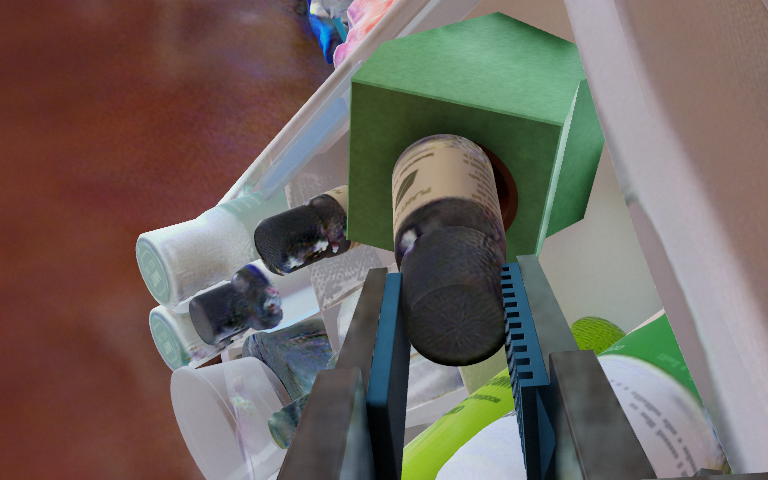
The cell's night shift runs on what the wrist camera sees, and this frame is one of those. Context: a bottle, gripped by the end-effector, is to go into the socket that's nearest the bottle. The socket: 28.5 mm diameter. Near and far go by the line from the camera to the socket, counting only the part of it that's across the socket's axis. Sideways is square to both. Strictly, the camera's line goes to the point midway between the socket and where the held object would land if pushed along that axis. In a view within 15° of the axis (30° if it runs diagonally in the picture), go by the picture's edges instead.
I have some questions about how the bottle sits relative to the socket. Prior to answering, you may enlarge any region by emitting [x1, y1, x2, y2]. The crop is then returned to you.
[170, 0, 610, 440]
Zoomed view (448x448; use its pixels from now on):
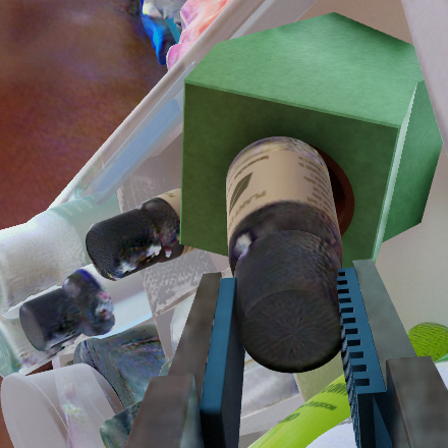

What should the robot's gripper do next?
Swing the bottle's back end 16° left and 12° to the far side, pivoting on its leading end. Move the bottle 4 mm right and 7 mm to the far side. Then slide it straight in.

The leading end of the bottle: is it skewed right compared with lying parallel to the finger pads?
no
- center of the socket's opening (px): (288, 197)
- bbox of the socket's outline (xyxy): [234, 146, 345, 244]
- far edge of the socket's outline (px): (266, 236)
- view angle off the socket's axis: 36°
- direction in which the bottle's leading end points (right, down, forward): [0.01, -0.53, 0.85]
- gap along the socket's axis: 6 mm
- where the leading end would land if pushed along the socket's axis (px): (284, 167)
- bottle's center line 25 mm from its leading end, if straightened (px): (244, 239)
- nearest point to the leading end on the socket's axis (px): (281, 210)
